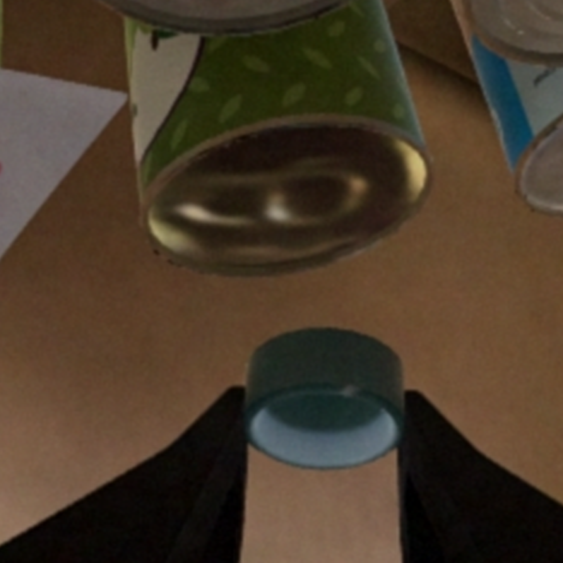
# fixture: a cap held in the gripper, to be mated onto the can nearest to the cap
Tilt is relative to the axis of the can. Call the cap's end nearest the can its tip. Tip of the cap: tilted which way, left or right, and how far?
11° to the right
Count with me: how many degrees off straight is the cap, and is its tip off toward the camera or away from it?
17 degrees, away from the camera.
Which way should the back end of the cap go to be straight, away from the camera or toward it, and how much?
Away from the camera, 17 degrees.
